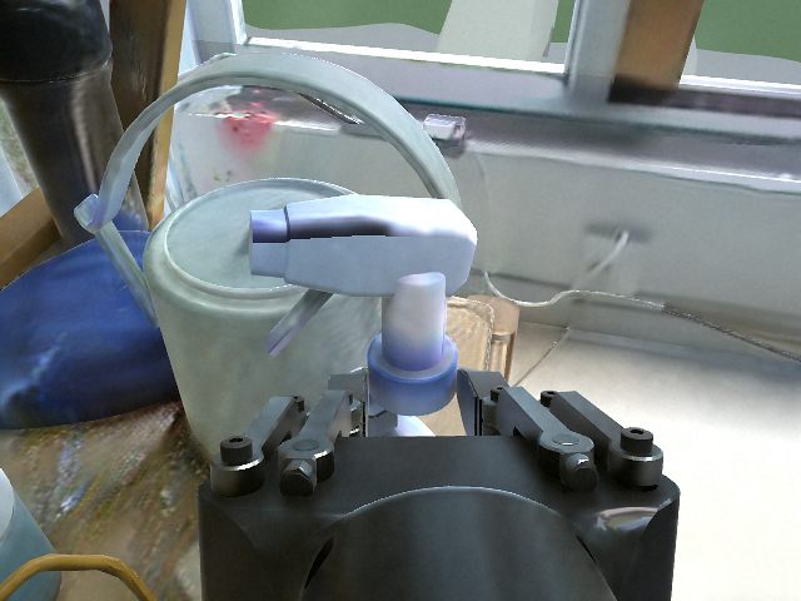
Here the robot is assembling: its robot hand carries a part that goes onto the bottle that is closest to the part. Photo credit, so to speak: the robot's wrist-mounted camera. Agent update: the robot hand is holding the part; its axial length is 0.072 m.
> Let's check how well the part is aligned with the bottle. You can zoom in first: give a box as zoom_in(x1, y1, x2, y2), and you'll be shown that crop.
zoom_in(240, 160, 620, 540)
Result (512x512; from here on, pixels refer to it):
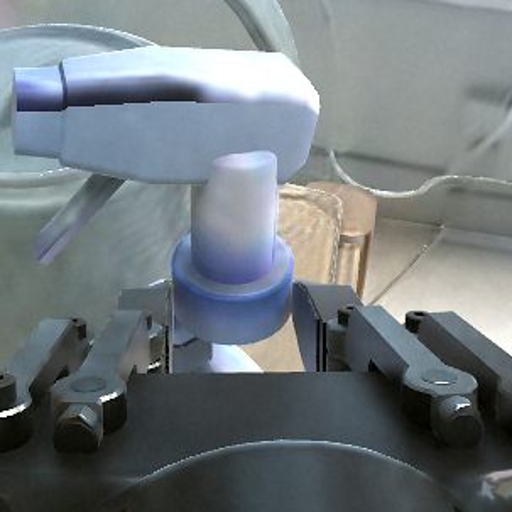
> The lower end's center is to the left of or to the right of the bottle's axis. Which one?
right
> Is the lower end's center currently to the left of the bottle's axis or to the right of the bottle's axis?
right
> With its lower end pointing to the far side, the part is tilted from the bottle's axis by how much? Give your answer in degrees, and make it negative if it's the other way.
-5
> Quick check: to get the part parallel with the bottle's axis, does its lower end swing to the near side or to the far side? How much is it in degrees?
5° to the far side
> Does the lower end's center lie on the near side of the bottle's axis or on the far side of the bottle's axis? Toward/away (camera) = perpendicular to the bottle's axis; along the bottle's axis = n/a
near side
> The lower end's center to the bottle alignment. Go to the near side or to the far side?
far side
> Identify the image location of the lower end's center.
(231, 302)
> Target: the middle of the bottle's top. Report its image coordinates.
(170, 312)
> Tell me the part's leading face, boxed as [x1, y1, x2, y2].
[172, 264, 291, 345]
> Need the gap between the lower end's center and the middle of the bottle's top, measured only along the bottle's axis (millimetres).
10
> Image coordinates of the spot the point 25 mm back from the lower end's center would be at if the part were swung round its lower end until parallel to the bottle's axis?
(234, 235)
